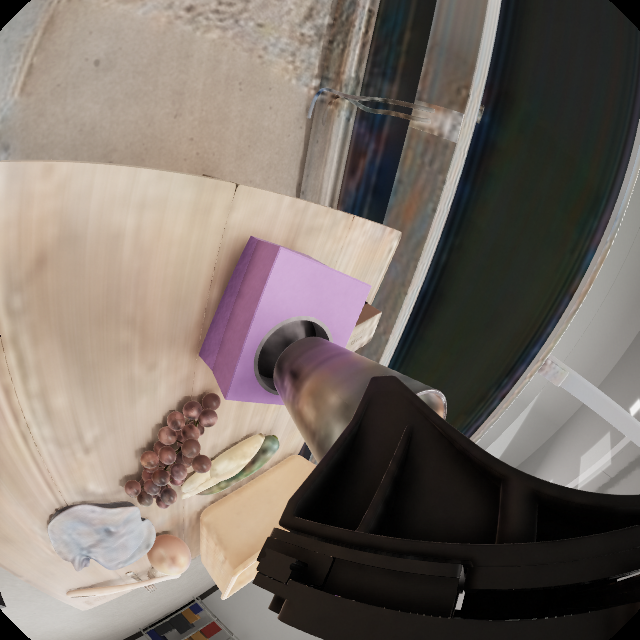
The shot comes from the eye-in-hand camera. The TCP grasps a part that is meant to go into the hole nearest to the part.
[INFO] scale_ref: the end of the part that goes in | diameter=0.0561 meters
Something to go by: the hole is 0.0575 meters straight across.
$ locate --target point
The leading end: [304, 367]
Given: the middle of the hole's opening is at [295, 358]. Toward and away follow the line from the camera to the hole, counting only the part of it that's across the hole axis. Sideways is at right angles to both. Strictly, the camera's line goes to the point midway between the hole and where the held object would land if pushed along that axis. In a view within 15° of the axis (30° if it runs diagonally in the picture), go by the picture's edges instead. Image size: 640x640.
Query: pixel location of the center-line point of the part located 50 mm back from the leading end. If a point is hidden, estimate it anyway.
[344, 405]
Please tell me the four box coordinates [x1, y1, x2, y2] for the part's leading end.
[272, 336, 332, 397]
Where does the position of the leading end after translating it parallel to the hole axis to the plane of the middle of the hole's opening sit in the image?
[302, 365]
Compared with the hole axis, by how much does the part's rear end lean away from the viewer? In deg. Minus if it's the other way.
0.6
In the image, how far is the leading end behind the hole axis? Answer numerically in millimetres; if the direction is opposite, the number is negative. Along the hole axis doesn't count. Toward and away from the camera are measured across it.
9.3
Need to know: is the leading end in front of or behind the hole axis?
Behind
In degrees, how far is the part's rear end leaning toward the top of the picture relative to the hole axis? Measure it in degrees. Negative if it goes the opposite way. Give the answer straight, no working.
1.0
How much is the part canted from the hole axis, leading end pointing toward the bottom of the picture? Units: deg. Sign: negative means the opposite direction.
1.0
